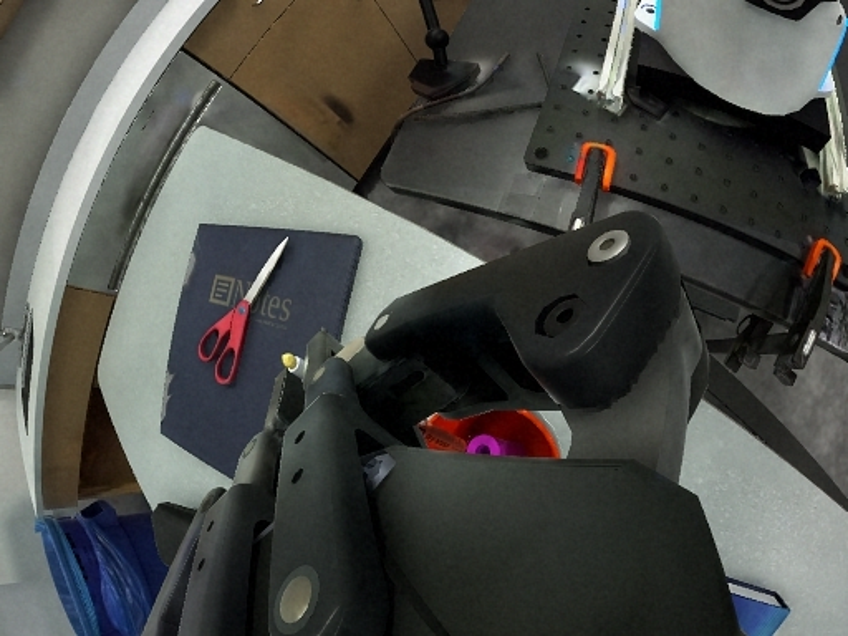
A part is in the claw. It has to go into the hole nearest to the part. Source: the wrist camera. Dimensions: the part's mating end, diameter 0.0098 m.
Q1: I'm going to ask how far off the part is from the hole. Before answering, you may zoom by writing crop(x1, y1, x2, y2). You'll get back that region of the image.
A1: crop(390, 380, 560, 550)
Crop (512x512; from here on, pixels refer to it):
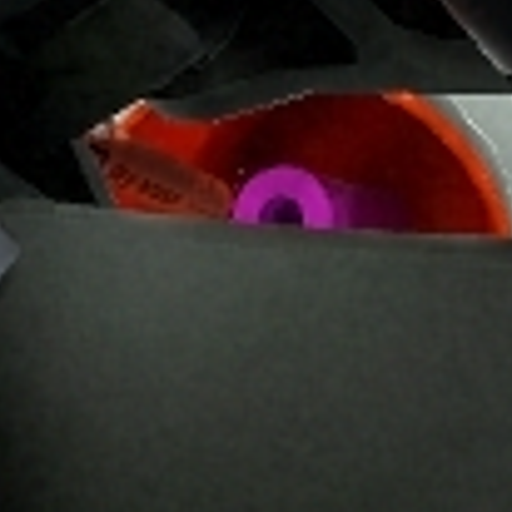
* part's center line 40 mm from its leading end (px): x=105, y=156
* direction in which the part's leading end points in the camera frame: [0.49, 0.47, 0.73]
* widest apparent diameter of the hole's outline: 51 px
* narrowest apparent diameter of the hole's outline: 45 px
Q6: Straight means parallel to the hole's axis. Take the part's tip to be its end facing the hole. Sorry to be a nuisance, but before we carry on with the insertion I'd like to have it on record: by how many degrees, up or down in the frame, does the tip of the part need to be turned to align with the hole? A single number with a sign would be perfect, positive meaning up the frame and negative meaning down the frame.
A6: +5°
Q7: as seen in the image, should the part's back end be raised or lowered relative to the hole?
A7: it should be lowered.
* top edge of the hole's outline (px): x=285, y=195
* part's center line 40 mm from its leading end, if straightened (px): x=84, y=173
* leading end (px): x=210, y=204
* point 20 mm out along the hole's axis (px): x=233, y=210
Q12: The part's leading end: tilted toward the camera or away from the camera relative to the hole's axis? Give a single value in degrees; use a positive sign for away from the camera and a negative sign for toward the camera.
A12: +4
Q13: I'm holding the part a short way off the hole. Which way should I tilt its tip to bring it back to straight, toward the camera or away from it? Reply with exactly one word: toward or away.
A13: toward
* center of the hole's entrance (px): x=279, y=220
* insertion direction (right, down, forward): [0.58, 0.39, 0.72]
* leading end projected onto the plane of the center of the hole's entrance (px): x=277, y=219
